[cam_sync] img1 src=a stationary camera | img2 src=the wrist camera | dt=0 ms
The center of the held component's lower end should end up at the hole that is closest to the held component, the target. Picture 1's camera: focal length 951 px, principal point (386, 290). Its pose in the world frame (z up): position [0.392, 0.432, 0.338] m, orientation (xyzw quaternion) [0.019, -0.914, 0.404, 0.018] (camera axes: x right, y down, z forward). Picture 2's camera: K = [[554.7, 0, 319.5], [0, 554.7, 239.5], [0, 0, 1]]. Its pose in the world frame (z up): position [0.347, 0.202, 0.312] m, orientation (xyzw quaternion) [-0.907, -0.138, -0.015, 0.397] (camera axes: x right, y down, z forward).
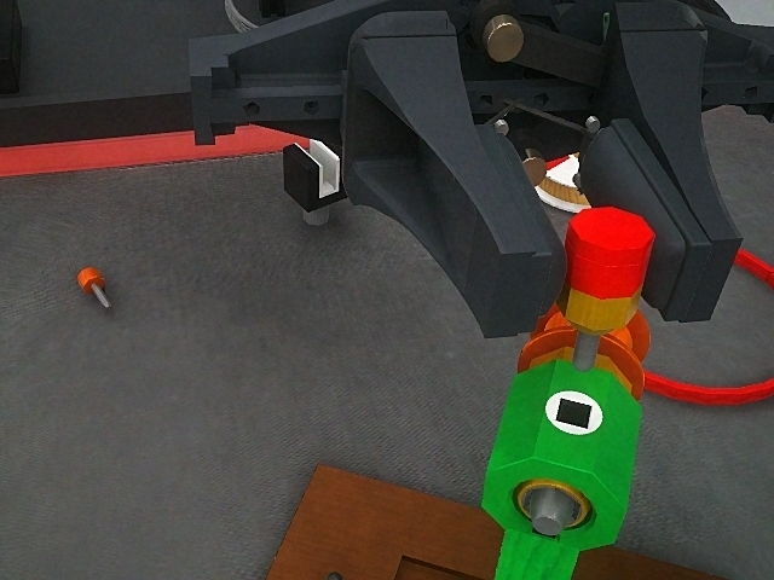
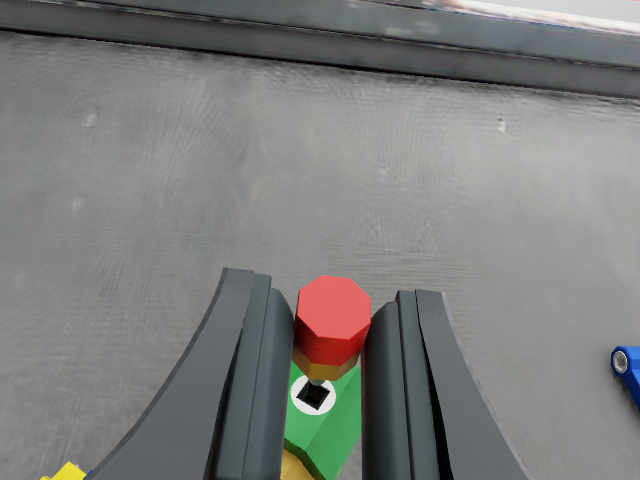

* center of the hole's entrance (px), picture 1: (573, 412)
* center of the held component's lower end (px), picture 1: (581, 368)
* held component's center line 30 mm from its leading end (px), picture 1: (605, 256)
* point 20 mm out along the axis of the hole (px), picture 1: (590, 352)
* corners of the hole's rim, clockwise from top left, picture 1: (562, 398), (590, 405), (586, 427), (557, 419)
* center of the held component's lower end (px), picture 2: (316, 379)
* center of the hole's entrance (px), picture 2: (313, 394)
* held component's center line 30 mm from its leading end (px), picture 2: (330, 322)
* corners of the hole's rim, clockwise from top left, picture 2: (309, 379), (329, 391), (317, 408), (297, 396)
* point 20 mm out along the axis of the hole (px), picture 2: (323, 353)
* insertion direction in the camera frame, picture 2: [-0.14, 0.72, 0.68]
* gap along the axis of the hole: 12 mm
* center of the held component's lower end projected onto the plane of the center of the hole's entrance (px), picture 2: (310, 402)
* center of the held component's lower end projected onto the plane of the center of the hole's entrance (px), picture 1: (572, 402)
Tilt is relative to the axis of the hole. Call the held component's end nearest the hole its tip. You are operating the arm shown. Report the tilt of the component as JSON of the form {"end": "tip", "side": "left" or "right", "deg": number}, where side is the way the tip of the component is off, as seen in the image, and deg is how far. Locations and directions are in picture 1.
{"end": "tip", "side": "right", "deg": 3}
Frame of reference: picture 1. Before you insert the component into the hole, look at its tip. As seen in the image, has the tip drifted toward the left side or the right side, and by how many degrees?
The right side, 3 degrees
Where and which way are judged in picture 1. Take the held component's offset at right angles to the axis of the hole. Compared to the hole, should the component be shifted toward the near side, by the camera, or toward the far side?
Toward the near side, 3 mm.
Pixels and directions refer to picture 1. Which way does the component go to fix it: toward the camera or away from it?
Toward the camera, 3 mm.
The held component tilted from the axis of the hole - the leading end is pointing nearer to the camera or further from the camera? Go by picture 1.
nearer
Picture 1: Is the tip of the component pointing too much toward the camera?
Yes
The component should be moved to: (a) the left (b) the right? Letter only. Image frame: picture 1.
b
